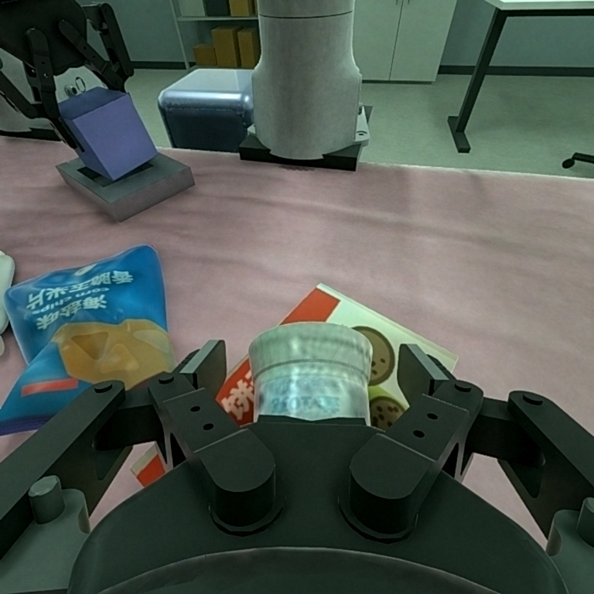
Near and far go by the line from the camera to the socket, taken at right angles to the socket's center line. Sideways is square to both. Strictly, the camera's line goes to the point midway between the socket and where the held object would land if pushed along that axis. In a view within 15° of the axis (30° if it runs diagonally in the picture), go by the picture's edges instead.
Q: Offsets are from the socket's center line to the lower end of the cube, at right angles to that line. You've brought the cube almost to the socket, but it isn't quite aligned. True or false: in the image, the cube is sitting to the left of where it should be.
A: False

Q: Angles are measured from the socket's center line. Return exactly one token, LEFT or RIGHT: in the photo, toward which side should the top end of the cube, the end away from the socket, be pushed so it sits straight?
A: RIGHT
